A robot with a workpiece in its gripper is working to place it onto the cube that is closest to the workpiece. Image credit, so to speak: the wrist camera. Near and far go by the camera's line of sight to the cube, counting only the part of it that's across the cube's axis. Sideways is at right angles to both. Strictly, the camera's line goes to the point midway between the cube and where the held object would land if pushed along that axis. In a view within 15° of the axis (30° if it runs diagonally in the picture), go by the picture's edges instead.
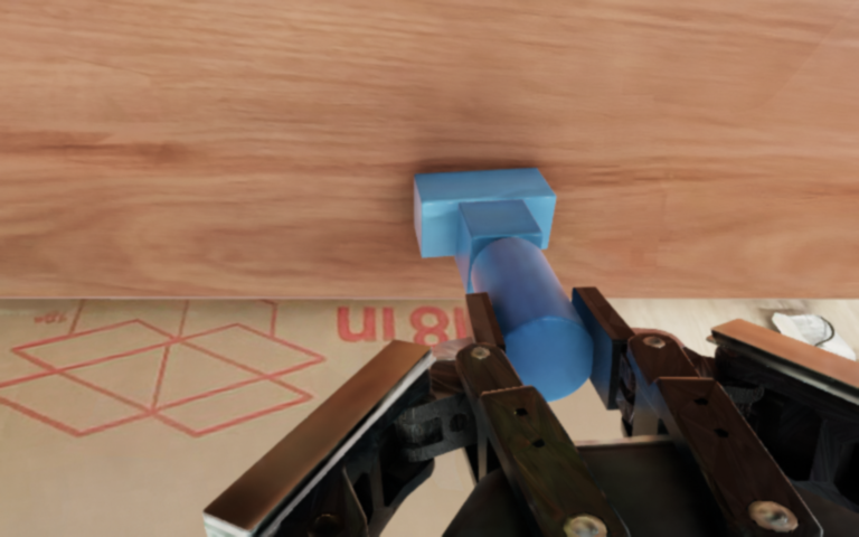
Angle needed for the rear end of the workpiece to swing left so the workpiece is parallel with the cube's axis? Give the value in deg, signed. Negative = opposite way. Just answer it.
-1
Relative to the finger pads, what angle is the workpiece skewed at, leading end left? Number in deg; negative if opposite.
0
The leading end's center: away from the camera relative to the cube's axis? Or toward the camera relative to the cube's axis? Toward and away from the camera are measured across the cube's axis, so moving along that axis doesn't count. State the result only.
Toward
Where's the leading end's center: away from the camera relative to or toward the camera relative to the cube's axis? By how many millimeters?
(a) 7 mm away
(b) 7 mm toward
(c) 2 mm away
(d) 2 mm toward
d
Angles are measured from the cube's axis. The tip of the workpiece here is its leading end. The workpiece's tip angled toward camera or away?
away
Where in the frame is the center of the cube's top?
(504, 267)
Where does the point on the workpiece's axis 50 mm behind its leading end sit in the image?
(536, 341)
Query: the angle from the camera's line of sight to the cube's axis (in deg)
40°
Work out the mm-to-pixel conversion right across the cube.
2.5
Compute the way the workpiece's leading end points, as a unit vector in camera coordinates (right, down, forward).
[-0.03, -0.41, 0.91]
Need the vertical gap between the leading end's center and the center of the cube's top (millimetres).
7 mm
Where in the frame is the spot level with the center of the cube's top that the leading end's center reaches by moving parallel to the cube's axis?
(504, 262)
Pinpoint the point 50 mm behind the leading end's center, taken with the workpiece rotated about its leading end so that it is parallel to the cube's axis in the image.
(550, 366)
